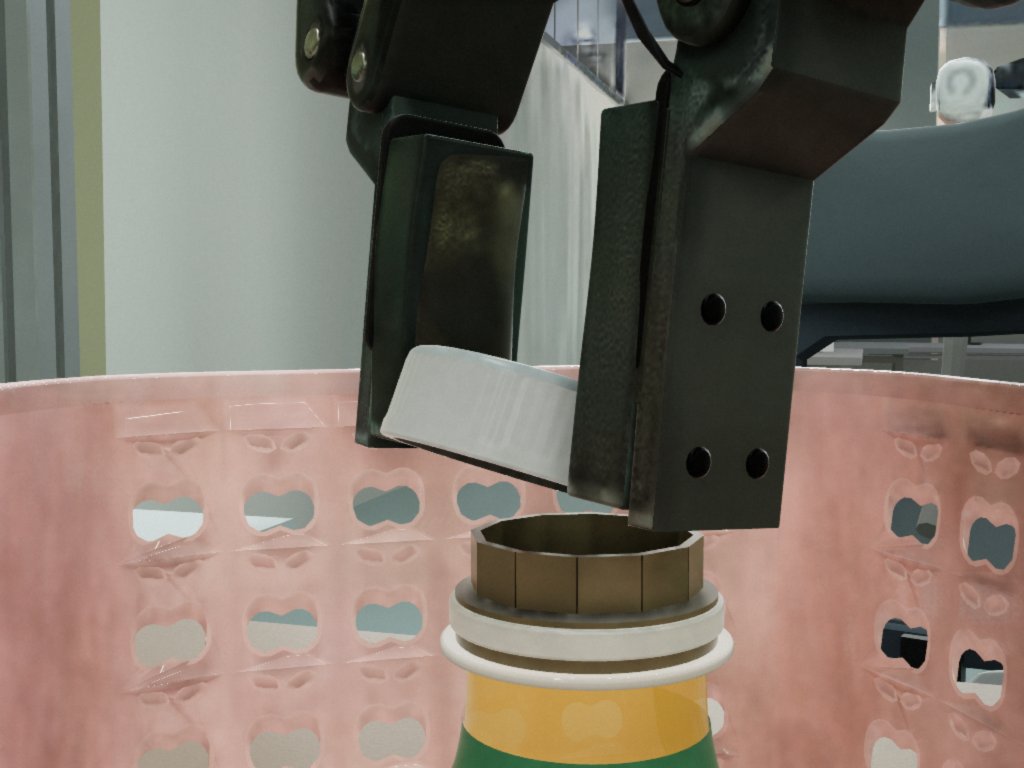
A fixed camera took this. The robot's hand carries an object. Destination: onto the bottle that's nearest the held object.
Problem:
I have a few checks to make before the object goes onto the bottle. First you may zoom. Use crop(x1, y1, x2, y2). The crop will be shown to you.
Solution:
crop(280, 138, 910, 768)
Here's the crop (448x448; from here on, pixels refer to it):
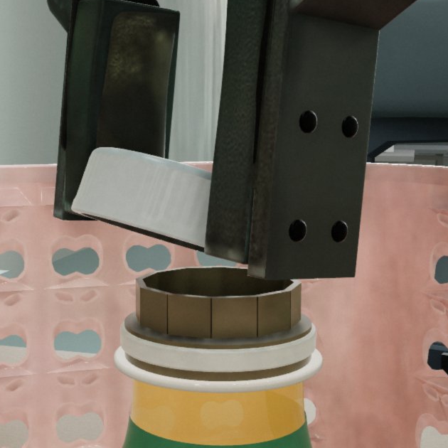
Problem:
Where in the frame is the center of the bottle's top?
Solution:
[217, 280]
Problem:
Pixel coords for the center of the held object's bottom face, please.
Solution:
[167, 239]
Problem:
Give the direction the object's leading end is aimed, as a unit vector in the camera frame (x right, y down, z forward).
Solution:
[-0.29, 0.95, -0.10]
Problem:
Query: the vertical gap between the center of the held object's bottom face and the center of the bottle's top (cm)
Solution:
0.94
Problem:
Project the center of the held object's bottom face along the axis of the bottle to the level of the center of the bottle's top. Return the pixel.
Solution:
[167, 287]
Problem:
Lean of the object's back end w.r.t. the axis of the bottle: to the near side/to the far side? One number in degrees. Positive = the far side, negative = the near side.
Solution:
+11
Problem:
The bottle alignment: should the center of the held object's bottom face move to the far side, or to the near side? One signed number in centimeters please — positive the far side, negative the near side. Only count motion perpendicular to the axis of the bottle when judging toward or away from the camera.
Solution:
+0.75
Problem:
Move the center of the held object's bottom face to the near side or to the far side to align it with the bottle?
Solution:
far side
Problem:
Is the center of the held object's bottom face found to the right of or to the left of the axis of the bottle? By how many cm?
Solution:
0.99 cm left
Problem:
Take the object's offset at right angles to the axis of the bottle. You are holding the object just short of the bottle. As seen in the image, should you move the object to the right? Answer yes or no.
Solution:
Yes
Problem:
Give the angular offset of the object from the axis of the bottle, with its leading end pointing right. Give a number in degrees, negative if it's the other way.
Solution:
-16
